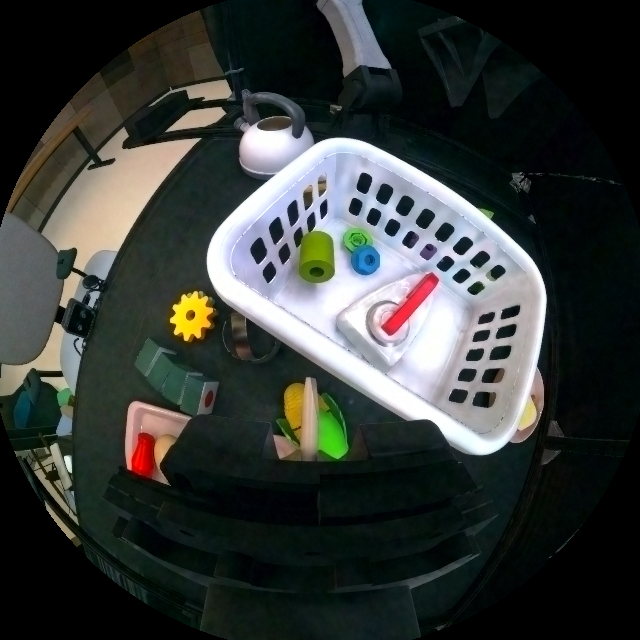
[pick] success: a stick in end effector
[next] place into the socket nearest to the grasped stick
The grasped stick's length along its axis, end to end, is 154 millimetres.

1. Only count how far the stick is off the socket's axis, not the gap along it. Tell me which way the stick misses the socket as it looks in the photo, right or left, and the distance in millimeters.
Left, 3 millimeters

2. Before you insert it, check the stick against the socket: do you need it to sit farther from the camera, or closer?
Farther

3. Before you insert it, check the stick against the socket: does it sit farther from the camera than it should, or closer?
Closer

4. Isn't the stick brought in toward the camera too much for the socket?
Yes

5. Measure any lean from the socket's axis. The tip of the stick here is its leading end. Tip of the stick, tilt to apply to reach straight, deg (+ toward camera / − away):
-11°
